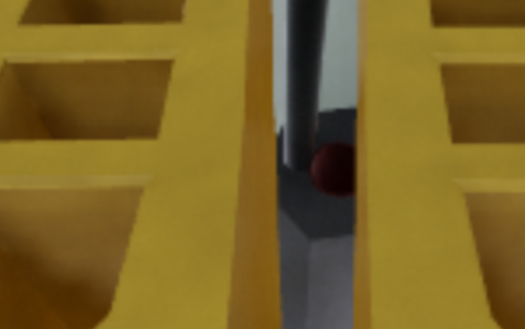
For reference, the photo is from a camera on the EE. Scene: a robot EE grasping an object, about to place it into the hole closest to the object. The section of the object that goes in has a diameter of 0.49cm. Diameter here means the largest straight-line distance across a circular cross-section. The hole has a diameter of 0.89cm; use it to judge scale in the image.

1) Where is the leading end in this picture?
[298, 161]
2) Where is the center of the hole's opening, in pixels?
[340, 169]
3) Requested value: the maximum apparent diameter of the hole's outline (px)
60 px
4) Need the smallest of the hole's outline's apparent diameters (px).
50 px
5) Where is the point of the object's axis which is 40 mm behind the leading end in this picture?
[307, 5]
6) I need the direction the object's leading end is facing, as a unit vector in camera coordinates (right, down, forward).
[-0.03, 0.60, 0.80]
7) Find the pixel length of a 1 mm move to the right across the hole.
6.7
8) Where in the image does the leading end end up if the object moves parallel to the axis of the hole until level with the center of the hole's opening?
[298, 167]
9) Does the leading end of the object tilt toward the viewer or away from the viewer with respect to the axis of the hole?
away
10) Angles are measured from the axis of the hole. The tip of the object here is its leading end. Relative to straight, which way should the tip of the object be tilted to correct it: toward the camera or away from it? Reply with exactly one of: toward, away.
toward
